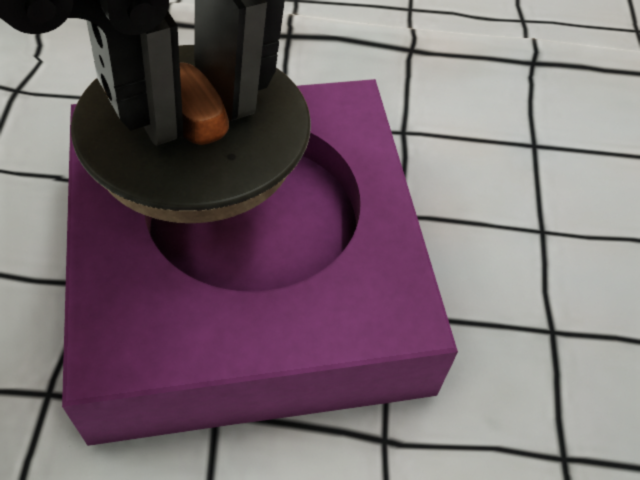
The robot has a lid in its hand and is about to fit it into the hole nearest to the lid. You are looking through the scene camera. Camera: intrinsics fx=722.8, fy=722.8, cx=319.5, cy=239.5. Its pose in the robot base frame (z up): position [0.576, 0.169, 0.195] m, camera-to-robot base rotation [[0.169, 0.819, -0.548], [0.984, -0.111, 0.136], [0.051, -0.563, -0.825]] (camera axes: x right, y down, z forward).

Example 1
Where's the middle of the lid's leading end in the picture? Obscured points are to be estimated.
(195, 149)

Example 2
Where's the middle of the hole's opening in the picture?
(253, 198)

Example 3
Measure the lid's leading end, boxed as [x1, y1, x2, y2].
[94, 85, 293, 225]

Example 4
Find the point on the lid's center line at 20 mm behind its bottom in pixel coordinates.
(190, 91)

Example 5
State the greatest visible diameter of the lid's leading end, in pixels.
199 px

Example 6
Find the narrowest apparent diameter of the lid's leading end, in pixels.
140 px

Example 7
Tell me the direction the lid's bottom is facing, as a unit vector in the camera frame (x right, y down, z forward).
[-0.07, 0.62, 0.78]

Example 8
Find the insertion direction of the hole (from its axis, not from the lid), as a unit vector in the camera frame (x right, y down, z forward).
[-0.05, 0.56, 0.83]

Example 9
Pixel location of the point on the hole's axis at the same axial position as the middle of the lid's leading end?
(251, 161)

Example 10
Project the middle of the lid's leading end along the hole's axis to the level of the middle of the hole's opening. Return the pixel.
(201, 186)

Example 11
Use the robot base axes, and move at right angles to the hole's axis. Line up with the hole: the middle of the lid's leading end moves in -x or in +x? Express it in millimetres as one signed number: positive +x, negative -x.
6.0

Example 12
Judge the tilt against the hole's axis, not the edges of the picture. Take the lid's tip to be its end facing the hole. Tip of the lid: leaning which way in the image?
Left

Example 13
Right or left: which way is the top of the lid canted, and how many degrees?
Right, 2 degrees

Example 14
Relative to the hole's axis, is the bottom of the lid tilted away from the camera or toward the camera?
toward

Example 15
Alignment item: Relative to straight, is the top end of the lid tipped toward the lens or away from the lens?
The top end is tipped 4° away from the lens.

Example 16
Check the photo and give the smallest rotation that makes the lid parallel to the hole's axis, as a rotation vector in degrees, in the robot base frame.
[2, 4, 0]

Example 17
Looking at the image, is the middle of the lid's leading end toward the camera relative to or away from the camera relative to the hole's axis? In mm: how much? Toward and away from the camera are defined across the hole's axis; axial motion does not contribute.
away, 5.6 mm

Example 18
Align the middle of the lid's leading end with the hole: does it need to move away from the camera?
no

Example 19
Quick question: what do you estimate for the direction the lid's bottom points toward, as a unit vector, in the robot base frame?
[0.06, -0.03, -1.00]

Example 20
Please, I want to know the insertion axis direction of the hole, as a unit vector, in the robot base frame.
[0.00, 0.00, -1.00]
